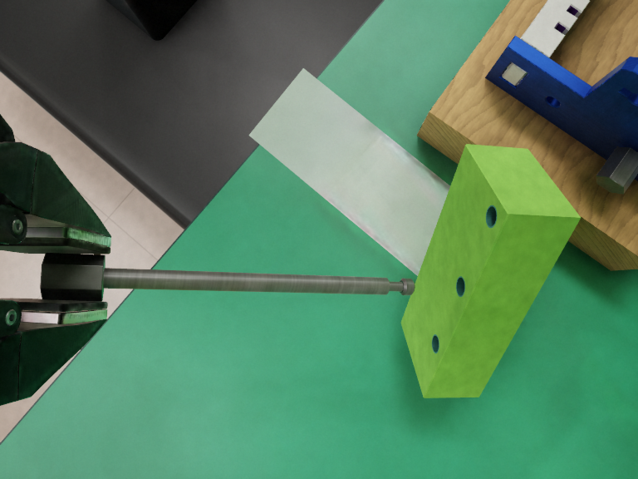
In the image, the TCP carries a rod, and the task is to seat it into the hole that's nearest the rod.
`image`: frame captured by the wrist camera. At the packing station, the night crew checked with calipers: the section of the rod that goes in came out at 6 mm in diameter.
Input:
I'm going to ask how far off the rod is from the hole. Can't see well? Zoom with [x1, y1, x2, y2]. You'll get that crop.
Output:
[310, 210, 510, 410]
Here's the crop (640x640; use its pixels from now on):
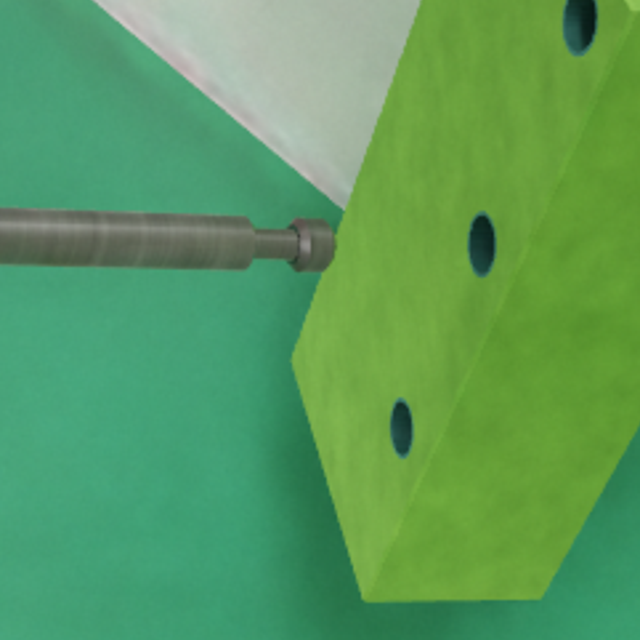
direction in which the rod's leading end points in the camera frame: [0.95, 0.05, 0.32]
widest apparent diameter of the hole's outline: 59 px
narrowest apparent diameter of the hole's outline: 26 px
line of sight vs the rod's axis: 62 degrees
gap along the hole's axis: 1.90 cm

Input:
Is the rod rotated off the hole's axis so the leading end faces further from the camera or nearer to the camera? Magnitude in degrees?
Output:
further, 8 degrees

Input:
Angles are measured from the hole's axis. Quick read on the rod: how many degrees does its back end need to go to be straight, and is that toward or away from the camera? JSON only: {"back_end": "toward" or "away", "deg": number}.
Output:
{"back_end": "away", "deg": 8}
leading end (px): (326, 245)
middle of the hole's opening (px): (481, 244)

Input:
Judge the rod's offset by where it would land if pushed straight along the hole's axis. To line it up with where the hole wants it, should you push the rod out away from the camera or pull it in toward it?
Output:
Push out

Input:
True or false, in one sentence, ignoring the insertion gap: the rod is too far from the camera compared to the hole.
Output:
False, it is not too far from the camera.
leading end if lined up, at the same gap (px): (321, 240)
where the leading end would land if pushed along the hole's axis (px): (487, 249)
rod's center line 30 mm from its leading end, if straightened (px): (60, 238)
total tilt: 8 degrees
